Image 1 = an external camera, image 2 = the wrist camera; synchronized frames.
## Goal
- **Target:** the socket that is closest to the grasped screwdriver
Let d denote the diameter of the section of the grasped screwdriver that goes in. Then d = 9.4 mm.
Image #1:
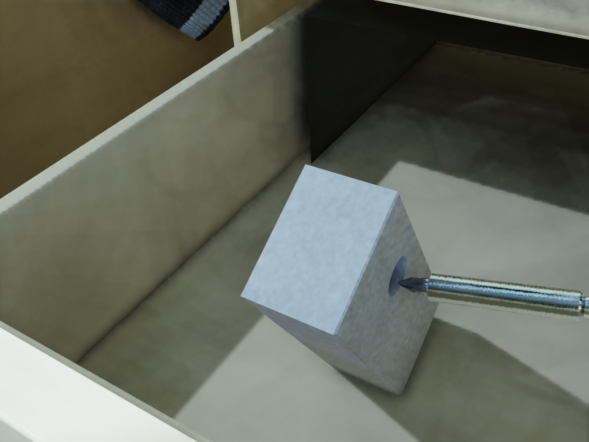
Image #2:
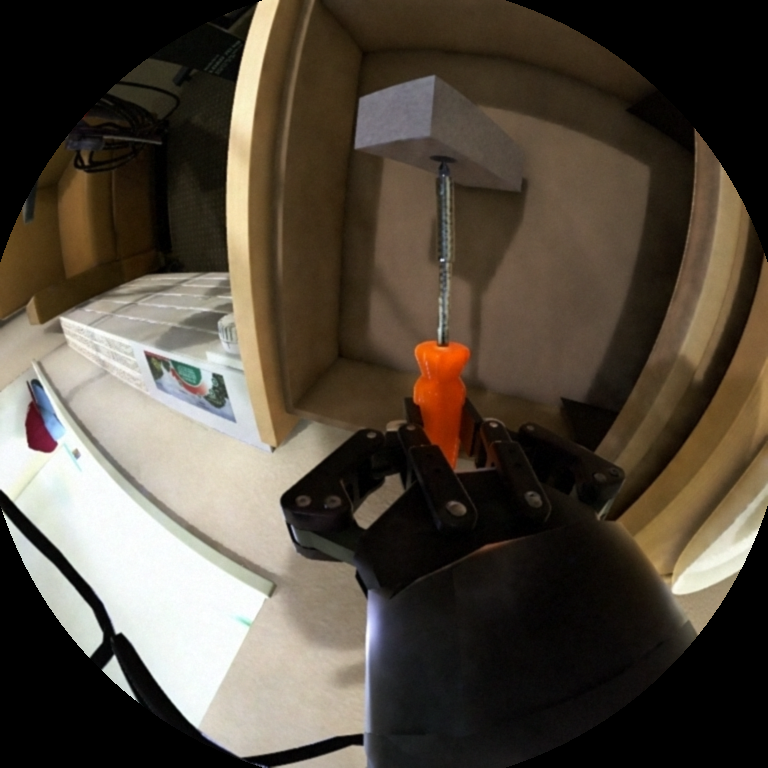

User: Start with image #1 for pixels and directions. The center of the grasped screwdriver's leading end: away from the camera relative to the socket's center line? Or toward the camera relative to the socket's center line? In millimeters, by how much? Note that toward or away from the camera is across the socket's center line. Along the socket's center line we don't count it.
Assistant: Away, 2.1 mm

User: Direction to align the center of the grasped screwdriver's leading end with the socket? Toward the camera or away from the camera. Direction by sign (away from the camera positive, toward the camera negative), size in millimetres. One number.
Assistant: -2.1

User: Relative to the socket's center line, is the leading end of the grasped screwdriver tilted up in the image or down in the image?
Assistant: Down
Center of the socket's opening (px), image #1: (397,276)
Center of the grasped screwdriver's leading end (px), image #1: (398,283)
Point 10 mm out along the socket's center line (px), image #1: (425,286)
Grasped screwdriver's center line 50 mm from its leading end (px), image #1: (554,302)
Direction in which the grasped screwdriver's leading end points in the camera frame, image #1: [-0.89, -0.08, 0.45]
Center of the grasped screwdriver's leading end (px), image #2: (443,161)
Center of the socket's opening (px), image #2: (443,159)
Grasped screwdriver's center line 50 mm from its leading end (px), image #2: (445,247)
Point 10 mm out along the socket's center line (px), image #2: (441,176)
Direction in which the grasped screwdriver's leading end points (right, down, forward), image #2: [-0.01, -0.93, -0.37]
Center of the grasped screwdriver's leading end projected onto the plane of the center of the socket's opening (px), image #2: (443,160)
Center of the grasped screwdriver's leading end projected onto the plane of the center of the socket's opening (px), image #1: (397,282)
